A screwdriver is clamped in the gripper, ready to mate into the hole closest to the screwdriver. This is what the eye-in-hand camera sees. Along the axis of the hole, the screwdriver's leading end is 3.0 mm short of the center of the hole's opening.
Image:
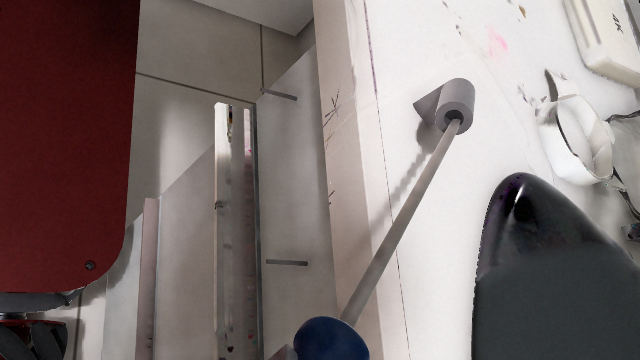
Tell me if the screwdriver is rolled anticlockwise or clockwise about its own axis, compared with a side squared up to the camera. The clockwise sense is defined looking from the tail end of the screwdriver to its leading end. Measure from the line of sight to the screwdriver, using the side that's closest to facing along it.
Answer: anticlockwise

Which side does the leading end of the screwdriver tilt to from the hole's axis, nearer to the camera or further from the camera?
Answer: nearer

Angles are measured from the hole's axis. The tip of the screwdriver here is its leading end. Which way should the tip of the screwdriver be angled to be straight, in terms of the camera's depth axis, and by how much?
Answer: Away from the camera, 2.4°

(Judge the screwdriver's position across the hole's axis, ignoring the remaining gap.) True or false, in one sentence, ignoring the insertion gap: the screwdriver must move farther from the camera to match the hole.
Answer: True, it must move farther from the camera.

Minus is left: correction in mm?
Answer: -2 mm
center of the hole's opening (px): [453, 118]
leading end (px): [458, 119]
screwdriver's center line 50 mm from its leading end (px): [431, 168]
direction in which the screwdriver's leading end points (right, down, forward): [0.43, -0.50, 0.75]
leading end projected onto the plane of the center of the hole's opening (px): [458, 117]
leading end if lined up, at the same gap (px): [453, 121]
